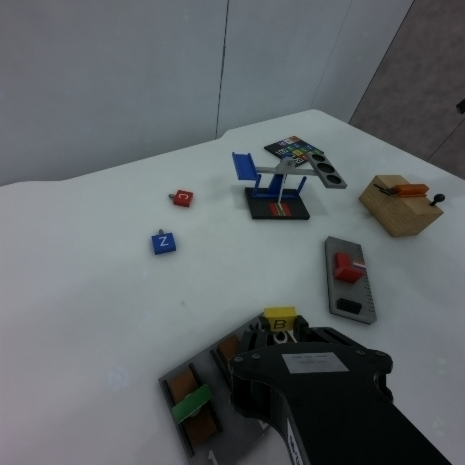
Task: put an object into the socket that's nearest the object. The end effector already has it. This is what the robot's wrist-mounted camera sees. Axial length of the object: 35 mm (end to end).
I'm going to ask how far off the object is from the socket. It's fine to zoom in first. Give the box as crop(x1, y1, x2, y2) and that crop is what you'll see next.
crop(220, 280, 320, 380)
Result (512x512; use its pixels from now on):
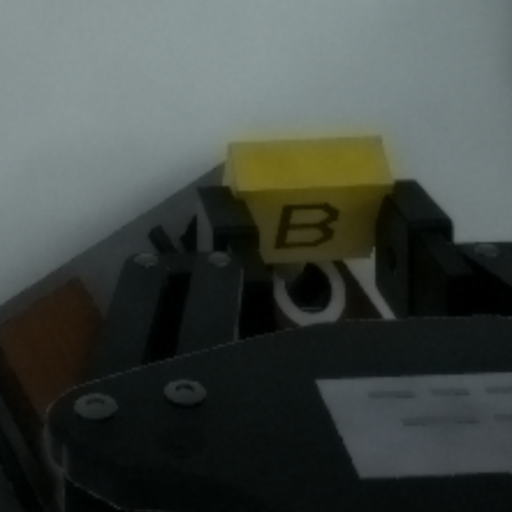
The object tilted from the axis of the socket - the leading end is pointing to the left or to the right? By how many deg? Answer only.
9° right
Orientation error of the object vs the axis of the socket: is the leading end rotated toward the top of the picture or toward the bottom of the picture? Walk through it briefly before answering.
Leading end at [285, 269]
30 mm back along its center line: [306, 178]
If it were straight, that would be at [340, 212]
The difference has a component of 34.3 px toward the top of the picture
At about 6.14 px/mm, that's 34.3 / 6.14 = 5.6 mm
Its back end leans asin(5.6 / 30) = 11° that way, so its leading end points toward the bottom of the picture
Final answer: Down
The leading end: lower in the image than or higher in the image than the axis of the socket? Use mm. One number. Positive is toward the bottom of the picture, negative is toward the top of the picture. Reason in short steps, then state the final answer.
Leading end at [285, 269], socket at [308, 287]
Gap along the axis ≈ 2.0 mm
Pushed straight in, it lands at [282, 273]
Its miss has a component of 13.0 px toward the top of the picture
Scale that way ≈ 5.77 px/mm
Offset = 13.0 / 5.77 = 2.3 mm
Final answer: -2.3
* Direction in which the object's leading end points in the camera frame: [0.00, 0.79, 0.62]
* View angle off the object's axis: 29°
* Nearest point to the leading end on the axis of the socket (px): [312, 284]
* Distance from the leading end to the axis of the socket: 5.3 mm
